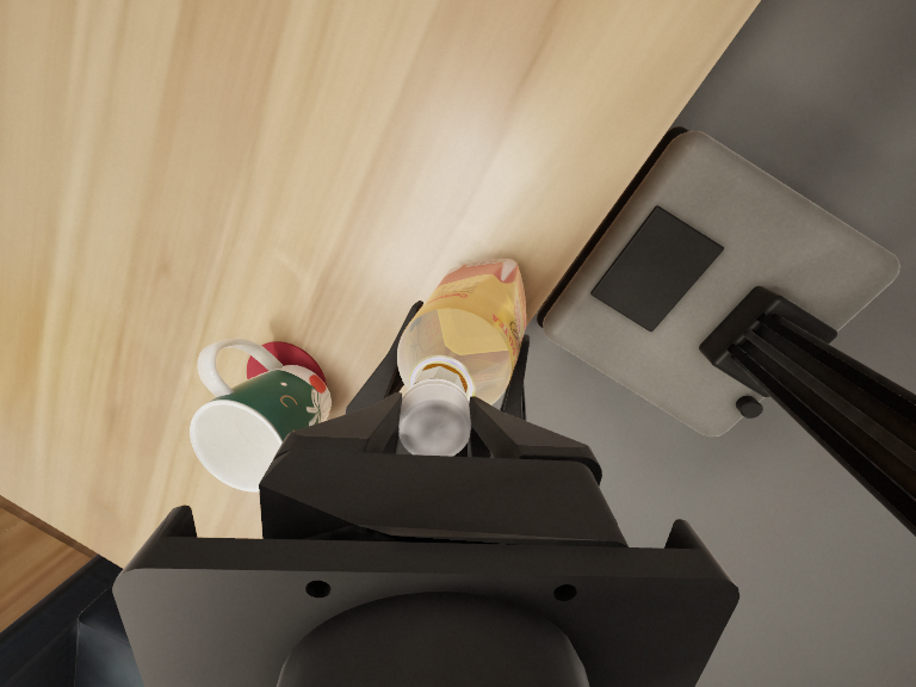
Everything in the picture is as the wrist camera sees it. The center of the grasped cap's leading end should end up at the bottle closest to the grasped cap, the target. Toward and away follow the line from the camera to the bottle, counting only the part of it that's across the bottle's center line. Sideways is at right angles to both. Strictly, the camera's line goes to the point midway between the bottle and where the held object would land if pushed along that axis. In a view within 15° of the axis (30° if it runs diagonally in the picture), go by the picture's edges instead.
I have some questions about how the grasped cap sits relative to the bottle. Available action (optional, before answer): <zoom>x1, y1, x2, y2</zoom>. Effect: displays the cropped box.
<zoom>370, 360, 490, 480</zoom>
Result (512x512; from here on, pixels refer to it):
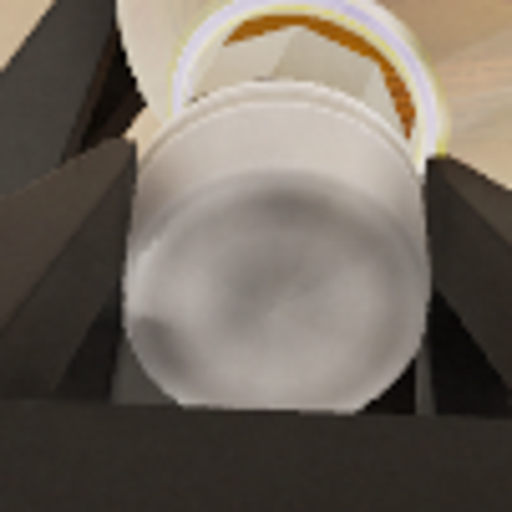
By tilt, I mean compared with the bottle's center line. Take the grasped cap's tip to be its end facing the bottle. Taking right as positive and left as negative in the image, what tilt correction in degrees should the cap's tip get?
13°
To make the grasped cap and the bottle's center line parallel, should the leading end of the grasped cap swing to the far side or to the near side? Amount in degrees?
7° to the near side
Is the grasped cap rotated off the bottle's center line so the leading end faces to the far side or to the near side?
Far side
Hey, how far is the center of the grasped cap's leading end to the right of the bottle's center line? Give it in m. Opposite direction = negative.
0.0021
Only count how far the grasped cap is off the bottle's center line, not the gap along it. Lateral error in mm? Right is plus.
2.1 mm
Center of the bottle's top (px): [270, 182]
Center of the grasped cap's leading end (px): [276, 216]
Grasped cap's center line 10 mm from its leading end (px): [276, 271]
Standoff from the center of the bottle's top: 0.0058 m
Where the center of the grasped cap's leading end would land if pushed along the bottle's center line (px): [290, 187]
